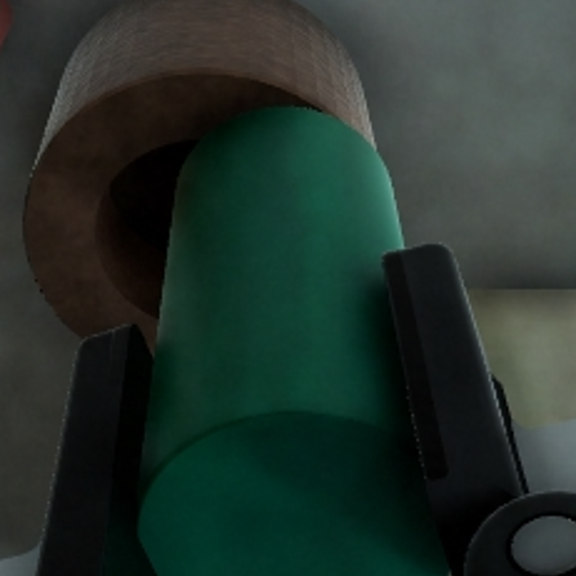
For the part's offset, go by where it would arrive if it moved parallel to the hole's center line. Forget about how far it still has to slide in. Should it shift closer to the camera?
No
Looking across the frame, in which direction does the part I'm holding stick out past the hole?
To the right.
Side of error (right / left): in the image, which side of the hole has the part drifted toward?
Right
